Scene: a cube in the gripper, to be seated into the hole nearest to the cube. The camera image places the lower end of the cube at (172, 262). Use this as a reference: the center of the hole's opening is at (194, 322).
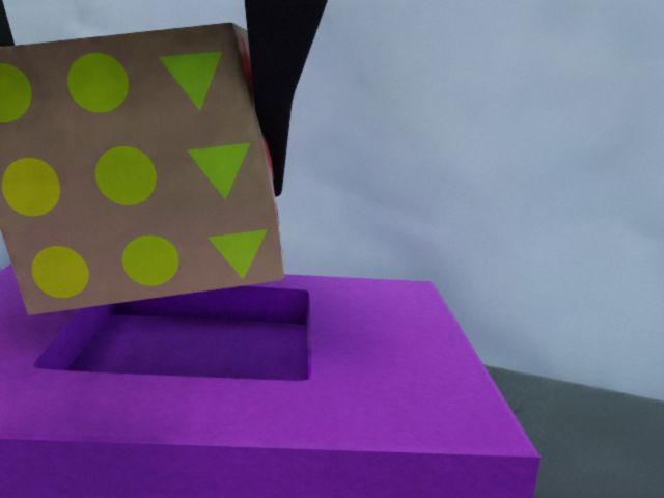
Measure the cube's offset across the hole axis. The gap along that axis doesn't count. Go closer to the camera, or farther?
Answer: Closer.

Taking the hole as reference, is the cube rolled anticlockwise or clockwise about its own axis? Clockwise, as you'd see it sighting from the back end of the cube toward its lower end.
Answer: Anticlockwise

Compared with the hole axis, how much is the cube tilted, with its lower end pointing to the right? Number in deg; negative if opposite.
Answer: 10

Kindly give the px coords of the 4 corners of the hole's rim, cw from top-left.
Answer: (108, 279), (309, 289), (313, 381), (27, 369)

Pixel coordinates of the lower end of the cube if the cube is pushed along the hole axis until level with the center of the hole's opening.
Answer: (171, 317)

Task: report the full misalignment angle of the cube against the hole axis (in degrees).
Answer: 10
